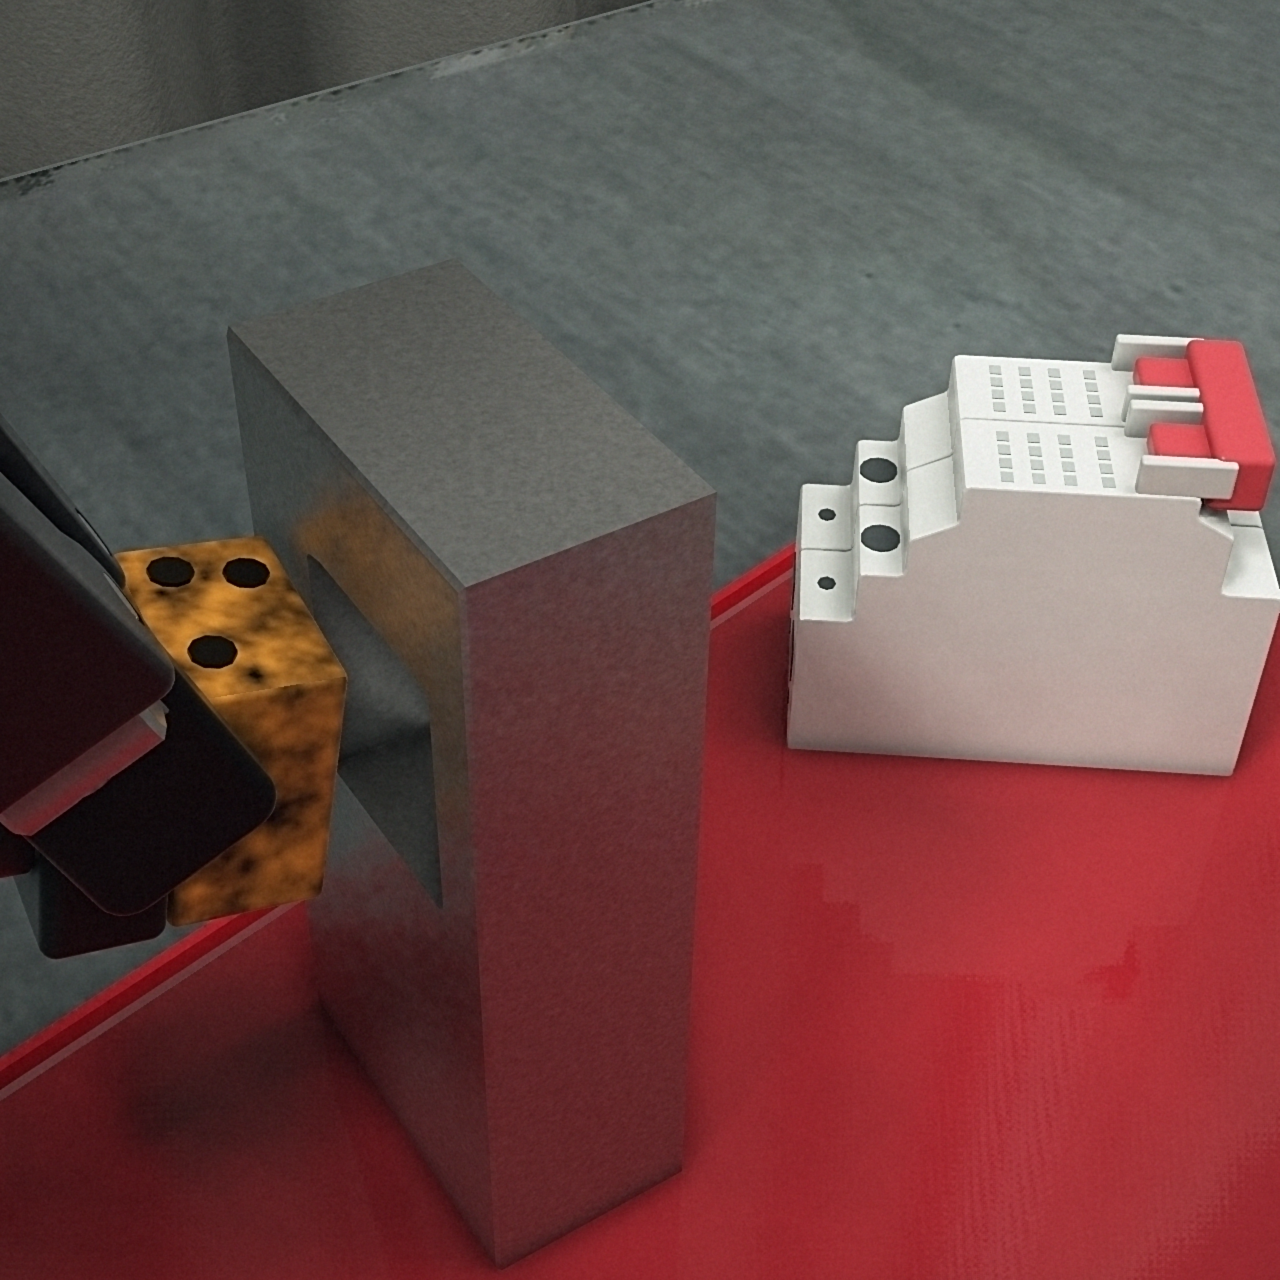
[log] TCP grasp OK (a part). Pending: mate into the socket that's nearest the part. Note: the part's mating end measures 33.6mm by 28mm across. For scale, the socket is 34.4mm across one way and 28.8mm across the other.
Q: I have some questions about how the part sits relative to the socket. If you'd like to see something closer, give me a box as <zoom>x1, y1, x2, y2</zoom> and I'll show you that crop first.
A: <zoom>0, 210, 790, 1000</zoom>
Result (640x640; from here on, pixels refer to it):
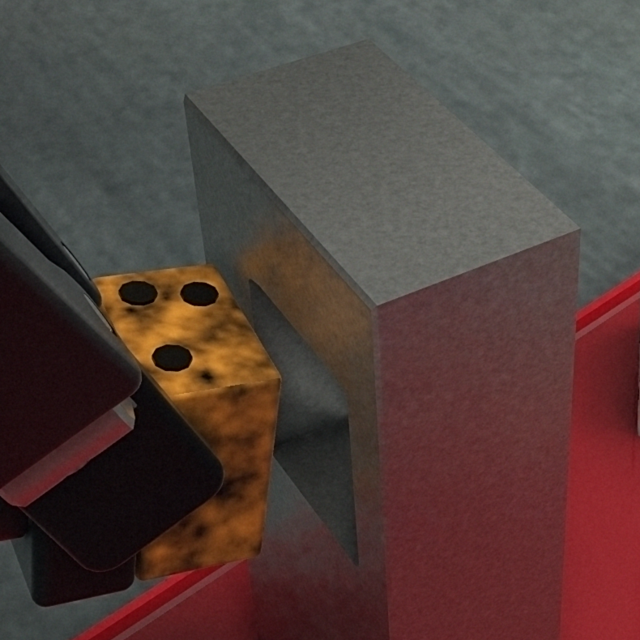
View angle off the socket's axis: 73°
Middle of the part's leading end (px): (239, 409)
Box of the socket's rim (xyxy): [247, 271, 359, 570]
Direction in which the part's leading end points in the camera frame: [0.87, -0.14, 0.47]
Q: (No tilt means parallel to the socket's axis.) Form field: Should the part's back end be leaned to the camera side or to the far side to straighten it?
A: The back end should be leaned 3° to the far side.
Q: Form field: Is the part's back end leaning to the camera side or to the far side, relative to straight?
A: The back end leans 3° to the camera side.
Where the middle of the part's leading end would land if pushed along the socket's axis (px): (275, 395)
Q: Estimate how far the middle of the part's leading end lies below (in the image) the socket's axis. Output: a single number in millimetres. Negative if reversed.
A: -5.1
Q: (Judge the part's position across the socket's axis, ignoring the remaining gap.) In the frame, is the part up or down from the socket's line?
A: It's up from the line in the frame.
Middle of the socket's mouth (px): (304, 422)
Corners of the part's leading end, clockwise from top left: (215, 259), (285, 376), (263, 559), (200, 437)
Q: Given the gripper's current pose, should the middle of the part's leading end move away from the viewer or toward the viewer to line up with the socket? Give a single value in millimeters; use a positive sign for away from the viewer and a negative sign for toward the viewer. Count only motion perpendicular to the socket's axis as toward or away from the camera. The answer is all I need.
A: -8.0
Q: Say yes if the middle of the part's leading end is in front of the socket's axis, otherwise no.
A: No
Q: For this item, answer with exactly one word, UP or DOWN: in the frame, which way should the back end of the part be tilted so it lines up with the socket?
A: DOWN
